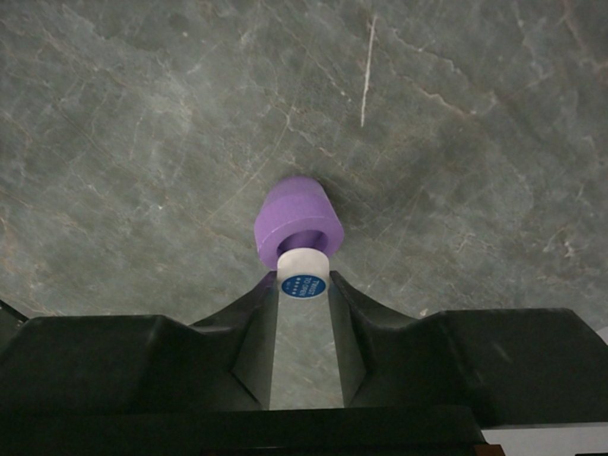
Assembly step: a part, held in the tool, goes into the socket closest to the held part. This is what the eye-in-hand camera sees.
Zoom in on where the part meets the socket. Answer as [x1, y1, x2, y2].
[250, 210, 350, 310]
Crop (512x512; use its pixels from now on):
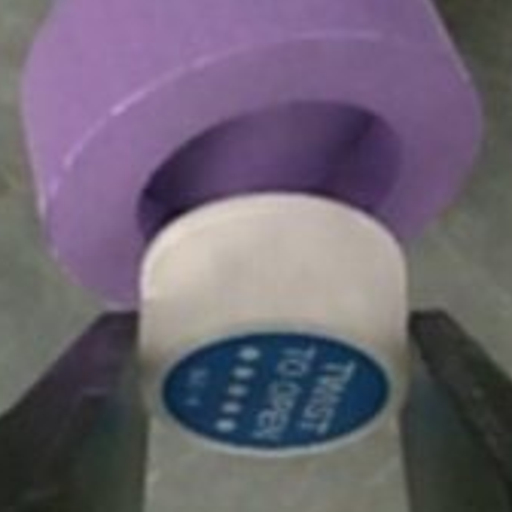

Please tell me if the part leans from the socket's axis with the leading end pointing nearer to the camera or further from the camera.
further

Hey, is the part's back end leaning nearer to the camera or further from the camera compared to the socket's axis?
nearer

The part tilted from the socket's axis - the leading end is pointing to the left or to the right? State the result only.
right

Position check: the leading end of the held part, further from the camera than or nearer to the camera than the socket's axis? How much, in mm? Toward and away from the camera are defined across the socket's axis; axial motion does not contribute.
further, 4 mm

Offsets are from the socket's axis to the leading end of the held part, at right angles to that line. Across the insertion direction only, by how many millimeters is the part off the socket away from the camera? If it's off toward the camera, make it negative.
+4 mm
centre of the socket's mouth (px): [271, 191]
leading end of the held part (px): [273, 276]
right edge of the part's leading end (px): [403, 259]
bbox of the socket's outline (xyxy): [135, 100, 402, 271]
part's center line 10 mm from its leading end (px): [274, 349]
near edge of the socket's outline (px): [246, 111]
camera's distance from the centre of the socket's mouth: 14.8 cm
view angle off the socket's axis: 56°
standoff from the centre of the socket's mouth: 9 mm
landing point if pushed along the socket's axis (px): [254, 216]
